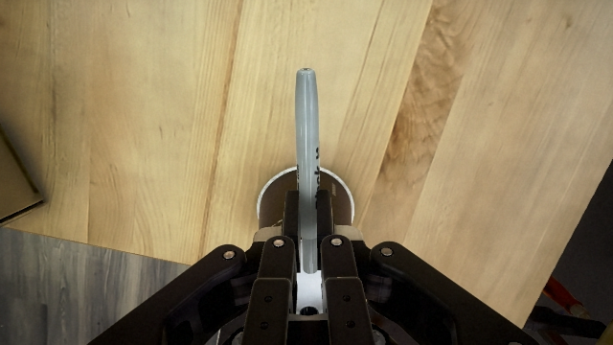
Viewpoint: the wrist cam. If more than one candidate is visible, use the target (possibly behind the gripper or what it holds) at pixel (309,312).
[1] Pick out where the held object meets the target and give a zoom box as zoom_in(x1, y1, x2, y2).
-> zoom_in(240, 185, 400, 345)
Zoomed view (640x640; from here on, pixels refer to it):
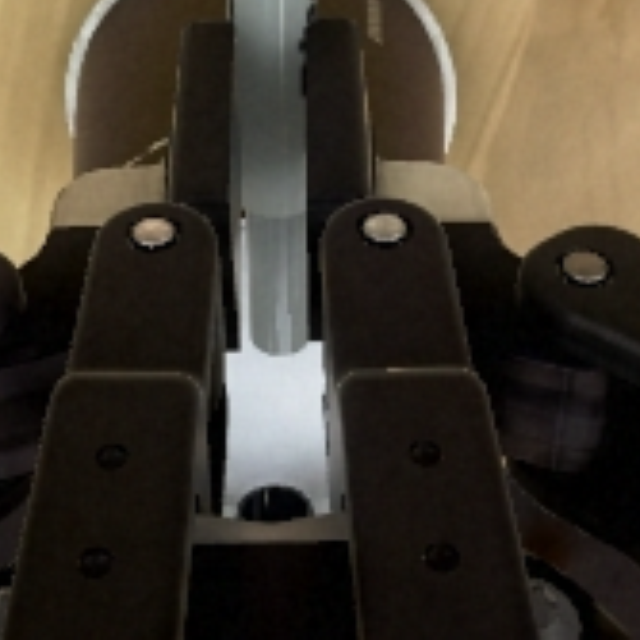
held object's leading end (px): [280, 332]
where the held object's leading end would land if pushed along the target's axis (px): [287, 530]
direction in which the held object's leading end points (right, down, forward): [0.02, 0.87, 0.49]
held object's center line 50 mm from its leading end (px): [273, 44]
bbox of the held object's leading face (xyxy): [249, 310, 311, 355]

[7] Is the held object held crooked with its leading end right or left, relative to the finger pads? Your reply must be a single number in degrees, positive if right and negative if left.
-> -0.1

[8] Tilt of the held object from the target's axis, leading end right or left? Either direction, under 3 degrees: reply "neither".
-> neither

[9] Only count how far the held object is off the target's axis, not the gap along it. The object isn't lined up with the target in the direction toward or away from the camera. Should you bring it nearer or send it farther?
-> Farther

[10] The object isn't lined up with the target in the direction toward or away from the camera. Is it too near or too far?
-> Too near
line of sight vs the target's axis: 49.3 degrees
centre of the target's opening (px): [274, 510]

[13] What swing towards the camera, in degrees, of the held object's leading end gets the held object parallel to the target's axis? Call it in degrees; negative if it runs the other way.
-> +11.2

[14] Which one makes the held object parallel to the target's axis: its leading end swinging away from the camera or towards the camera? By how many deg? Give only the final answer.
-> towards, 11.2 degrees
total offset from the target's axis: 5 mm
